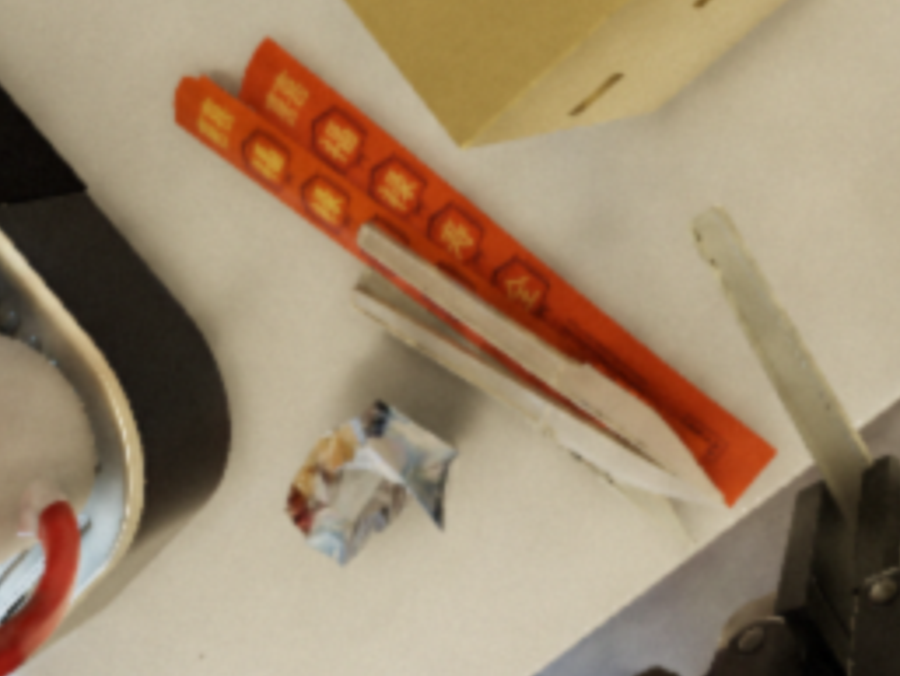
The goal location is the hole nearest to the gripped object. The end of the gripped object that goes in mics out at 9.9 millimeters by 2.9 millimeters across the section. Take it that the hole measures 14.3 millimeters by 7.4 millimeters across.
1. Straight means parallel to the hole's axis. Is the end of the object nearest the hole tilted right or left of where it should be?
right
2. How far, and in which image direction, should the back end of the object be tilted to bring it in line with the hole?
8.1° to the right
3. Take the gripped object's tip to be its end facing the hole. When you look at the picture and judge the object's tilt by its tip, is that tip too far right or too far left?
The tip is too far right.
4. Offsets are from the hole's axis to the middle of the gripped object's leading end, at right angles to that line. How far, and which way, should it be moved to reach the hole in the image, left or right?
2.1 mm left
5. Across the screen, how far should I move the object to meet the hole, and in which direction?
2.1 mm to the left
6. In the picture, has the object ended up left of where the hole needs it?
No
